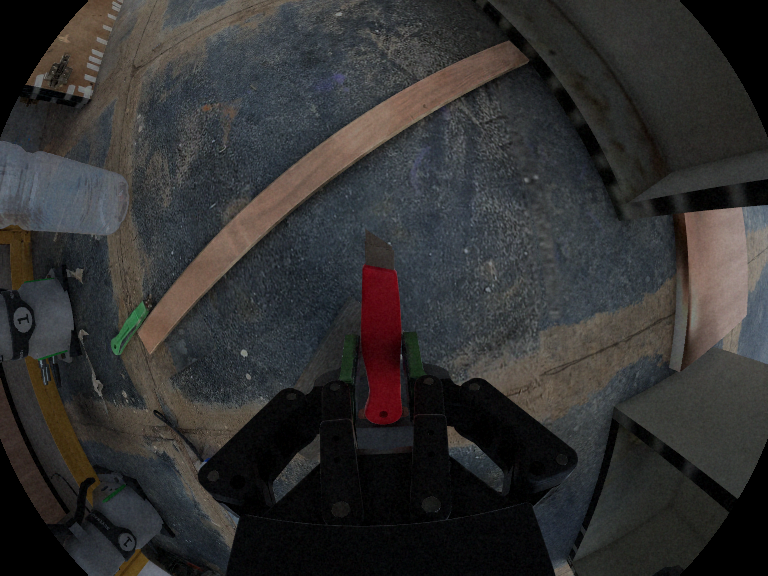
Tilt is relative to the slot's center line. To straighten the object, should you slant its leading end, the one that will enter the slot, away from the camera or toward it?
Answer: toward

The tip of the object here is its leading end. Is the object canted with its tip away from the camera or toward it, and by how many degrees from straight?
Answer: Tip away from the camera, 23.2°

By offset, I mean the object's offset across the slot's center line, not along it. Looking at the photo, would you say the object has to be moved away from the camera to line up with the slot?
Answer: Yes

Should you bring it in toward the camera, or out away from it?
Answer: Out away from it

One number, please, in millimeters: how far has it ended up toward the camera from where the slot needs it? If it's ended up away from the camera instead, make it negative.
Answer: +15 mm
